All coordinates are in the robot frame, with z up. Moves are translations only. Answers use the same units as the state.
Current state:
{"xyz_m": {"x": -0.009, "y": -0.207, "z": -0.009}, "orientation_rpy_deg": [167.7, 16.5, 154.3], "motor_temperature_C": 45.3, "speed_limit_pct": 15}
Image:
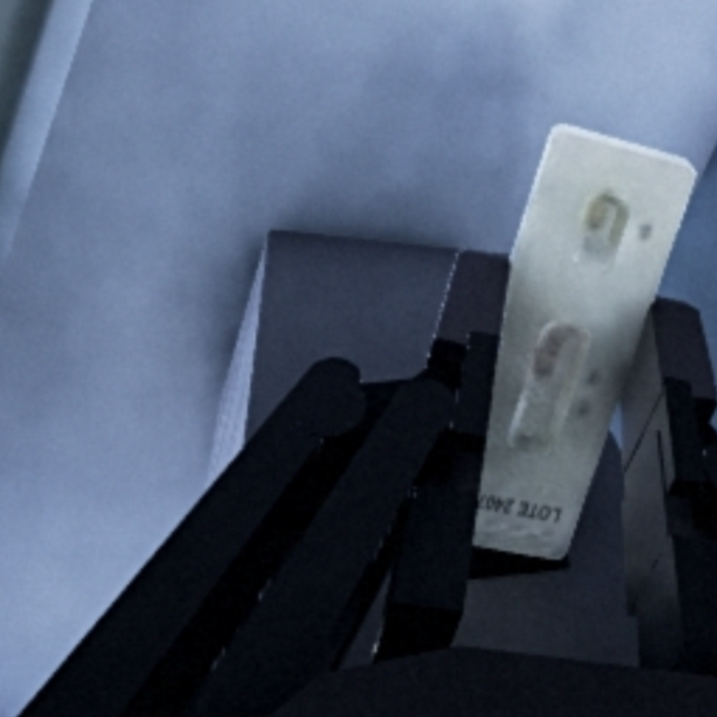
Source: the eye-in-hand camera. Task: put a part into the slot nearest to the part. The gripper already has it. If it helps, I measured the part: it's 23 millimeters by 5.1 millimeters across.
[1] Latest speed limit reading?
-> 15%
